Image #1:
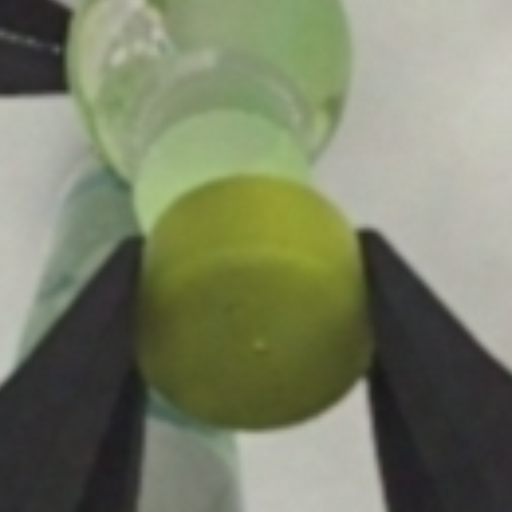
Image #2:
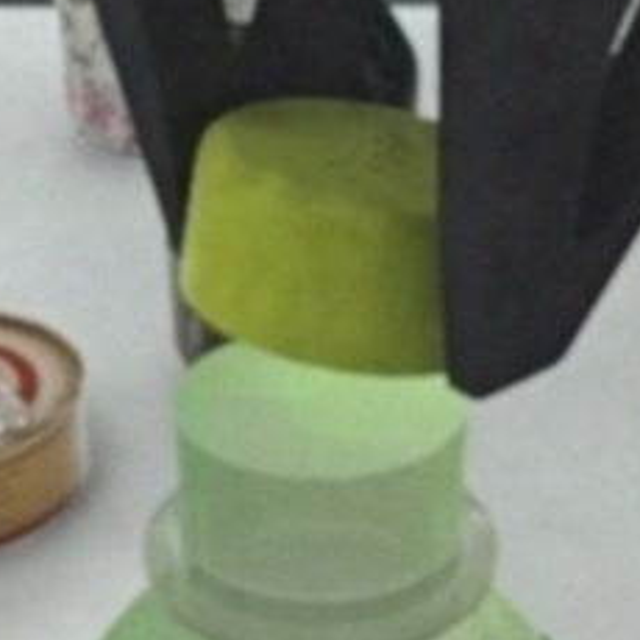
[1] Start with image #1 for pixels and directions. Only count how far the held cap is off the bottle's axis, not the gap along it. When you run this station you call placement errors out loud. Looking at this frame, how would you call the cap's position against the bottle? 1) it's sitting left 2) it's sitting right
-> 2

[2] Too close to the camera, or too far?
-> Too far.

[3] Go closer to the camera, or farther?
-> Closer.

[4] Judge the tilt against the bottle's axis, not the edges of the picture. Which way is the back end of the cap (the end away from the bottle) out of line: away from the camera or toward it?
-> Away from the camera

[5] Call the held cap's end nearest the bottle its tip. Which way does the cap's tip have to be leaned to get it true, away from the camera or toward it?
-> Away

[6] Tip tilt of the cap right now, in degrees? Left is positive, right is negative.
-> -6°
